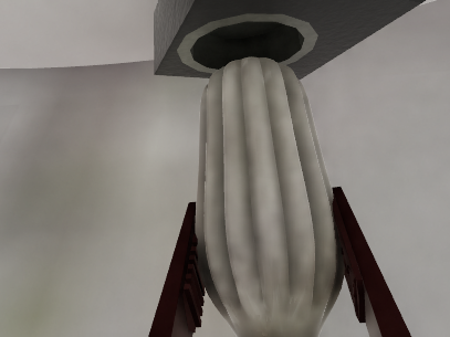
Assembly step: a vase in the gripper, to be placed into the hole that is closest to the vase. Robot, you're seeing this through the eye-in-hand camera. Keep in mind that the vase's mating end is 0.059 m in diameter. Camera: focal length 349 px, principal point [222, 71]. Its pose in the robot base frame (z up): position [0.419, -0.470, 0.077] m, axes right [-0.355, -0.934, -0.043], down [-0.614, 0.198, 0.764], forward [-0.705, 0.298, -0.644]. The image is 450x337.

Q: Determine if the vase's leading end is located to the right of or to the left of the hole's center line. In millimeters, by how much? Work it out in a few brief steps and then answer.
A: Leading end at [250, 82], hole at [247, 49]
Gap along the axis ≈ 9.6 mm
Pushed straight in, it lands at [249, 67]
Its miss has a component of 0.1 px to the right
Scale that way ≈ 1.8 px/mm
Offset = 0.1 / 1.8 = 0.1 mm
Answer: 0.1 mm right

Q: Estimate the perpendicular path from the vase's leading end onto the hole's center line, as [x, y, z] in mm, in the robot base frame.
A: [22.3, -5.8, 8.0]

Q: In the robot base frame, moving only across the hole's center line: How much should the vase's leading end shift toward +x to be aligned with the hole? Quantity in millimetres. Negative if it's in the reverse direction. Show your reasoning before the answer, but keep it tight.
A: Move to the right ≈ -0.1 mm, along [-0.23, -0.97, -0.08]
Move further from the camera ≈ -24.4 mm, along [-0.91, 0.24, -0.33]
x: -0.1 × -0.23 + -24.4 × -0.91 = 22.2 mm
Answer: 22.2

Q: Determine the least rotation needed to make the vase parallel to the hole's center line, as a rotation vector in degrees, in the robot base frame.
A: [-4, -18, -1]

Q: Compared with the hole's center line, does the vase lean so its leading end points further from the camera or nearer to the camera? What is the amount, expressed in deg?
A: 19° further

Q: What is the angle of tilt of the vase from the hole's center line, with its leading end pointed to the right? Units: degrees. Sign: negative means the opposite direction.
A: 0

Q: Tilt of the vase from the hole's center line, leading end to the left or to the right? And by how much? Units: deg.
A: 0°

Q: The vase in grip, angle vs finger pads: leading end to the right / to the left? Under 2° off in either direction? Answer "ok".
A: ok

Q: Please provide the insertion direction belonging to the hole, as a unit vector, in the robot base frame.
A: [0.34, 0.00, -0.94]

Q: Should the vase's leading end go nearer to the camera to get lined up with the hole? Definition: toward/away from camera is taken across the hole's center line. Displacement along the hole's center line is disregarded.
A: yes

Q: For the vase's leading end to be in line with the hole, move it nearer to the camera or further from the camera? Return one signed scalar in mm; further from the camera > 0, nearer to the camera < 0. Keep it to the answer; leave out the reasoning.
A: -24.4
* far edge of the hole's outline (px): [249, 70]
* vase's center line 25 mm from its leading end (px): [254, 119]
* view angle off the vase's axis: 52°
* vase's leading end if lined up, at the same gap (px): [249, 66]
